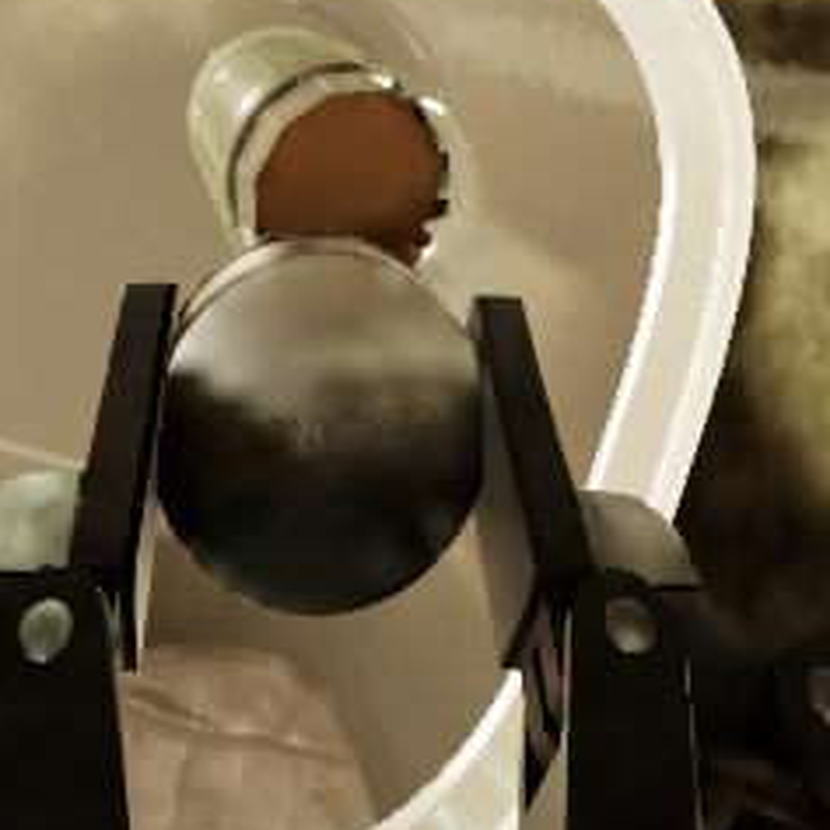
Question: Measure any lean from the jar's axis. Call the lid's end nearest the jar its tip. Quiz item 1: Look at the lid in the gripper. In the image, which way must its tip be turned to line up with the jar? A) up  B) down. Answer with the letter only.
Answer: A
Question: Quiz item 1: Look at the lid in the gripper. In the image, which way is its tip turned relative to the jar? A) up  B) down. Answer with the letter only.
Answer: B
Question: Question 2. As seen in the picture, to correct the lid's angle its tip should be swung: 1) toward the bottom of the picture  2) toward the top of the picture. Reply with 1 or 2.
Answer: 2
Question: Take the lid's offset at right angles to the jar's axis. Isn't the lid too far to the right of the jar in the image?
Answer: No
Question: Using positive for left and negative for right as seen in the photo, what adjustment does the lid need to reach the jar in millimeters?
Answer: -9.8 mm
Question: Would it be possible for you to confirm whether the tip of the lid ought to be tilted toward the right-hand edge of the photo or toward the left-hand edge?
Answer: It ought to be tilted toward the left-hand edge.
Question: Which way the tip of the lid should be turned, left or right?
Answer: It should be turned to the left.
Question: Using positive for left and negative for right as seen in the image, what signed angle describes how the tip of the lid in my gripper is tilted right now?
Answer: -8.0°
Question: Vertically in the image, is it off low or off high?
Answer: Low
